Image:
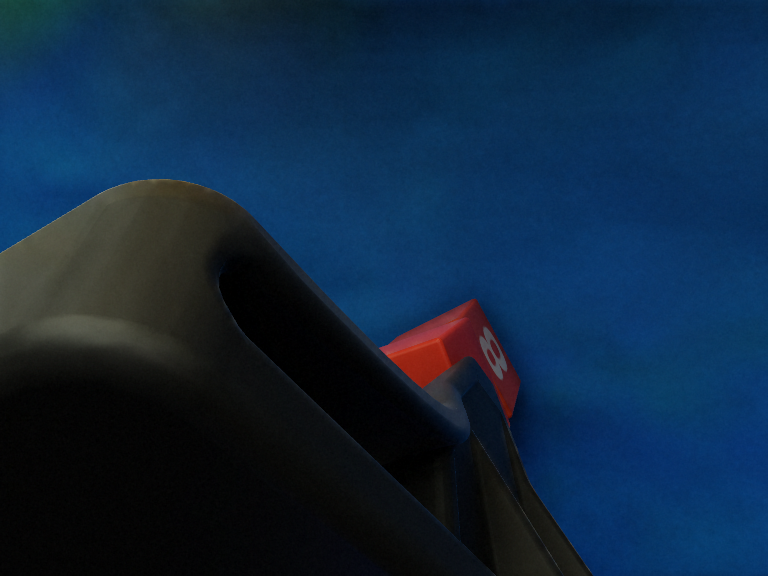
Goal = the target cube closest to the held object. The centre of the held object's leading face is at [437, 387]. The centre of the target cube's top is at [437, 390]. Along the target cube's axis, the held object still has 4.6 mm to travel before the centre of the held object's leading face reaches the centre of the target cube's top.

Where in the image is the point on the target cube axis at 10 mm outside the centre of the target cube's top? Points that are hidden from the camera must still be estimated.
[428, 403]
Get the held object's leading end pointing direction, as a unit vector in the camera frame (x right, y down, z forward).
[0.34, -0.10, 0.94]
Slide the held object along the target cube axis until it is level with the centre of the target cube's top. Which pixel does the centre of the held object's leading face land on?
[440, 382]
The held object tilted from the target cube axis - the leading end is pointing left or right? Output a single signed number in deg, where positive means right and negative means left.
2.6
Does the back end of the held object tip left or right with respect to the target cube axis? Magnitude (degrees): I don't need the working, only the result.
2.6° left
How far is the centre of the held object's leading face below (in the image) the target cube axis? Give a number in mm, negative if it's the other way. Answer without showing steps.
-2.3
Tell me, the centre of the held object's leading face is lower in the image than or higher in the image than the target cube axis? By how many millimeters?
2.3 mm higher
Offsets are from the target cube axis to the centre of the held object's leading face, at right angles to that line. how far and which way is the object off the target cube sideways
1.0 mm right
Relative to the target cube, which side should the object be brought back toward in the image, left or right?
Left
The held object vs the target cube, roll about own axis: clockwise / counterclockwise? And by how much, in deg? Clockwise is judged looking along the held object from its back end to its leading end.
6.5° clockwise
